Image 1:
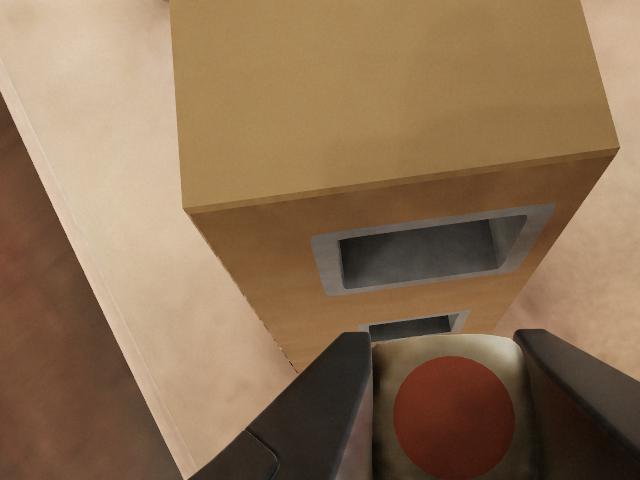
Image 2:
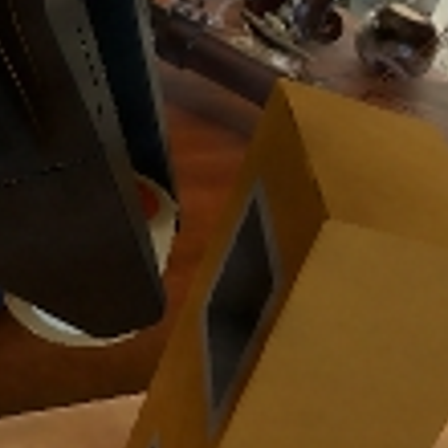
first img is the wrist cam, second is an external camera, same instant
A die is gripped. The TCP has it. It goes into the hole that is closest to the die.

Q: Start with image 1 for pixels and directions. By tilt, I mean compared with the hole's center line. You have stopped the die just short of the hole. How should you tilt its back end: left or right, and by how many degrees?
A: Right, 5°
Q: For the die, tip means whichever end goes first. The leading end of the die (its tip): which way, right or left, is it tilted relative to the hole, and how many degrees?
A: Right, 5°
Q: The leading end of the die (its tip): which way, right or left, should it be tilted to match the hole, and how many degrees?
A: Left, 5°
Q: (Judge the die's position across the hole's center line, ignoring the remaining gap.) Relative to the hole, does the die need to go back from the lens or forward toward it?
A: Back from the lens, 2.8 mm.
